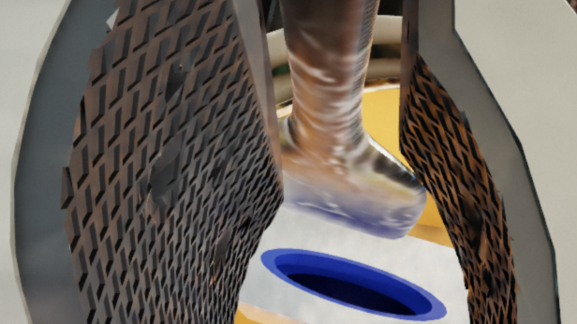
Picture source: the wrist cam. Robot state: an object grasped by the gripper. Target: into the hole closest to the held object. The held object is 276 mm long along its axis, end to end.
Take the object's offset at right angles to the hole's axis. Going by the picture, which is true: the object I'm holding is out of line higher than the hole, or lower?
higher
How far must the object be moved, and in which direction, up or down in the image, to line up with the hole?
11 mm down
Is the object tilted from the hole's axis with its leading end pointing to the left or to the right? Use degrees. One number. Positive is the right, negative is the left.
-1
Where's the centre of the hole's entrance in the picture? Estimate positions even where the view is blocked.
(351, 283)
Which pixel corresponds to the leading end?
(326, 221)
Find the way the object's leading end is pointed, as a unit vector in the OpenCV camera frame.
[0.11, 0.32, 0.94]
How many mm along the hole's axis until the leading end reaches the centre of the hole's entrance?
Hard to tell from nearly end-on: probably 13 to 38 mm. A side view would settle it.
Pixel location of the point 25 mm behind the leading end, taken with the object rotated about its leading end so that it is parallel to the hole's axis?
(324, 197)
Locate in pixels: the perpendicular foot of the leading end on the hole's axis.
(352, 265)
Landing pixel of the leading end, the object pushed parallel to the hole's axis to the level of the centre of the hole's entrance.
(328, 245)
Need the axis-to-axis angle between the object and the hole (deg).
1
